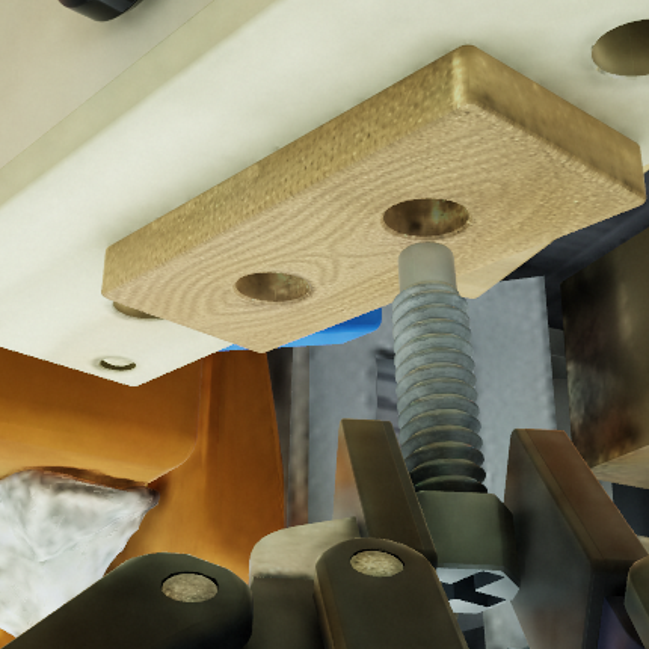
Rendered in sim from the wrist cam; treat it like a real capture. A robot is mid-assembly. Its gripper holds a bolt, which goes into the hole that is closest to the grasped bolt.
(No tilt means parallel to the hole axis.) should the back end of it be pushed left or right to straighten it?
left
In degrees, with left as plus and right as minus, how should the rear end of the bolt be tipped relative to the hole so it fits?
+2°
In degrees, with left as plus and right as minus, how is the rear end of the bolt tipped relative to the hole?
-2°
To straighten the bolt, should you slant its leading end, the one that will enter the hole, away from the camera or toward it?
toward
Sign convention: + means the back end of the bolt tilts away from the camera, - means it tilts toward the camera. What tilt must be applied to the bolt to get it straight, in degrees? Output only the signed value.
+8
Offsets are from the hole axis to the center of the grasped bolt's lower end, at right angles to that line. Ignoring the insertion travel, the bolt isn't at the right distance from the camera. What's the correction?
Move it farther from the camera.
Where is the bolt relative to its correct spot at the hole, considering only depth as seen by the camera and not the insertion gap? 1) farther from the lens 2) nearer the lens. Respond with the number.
2
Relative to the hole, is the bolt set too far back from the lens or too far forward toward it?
Too far forward toward the lens, 1.8 mm.
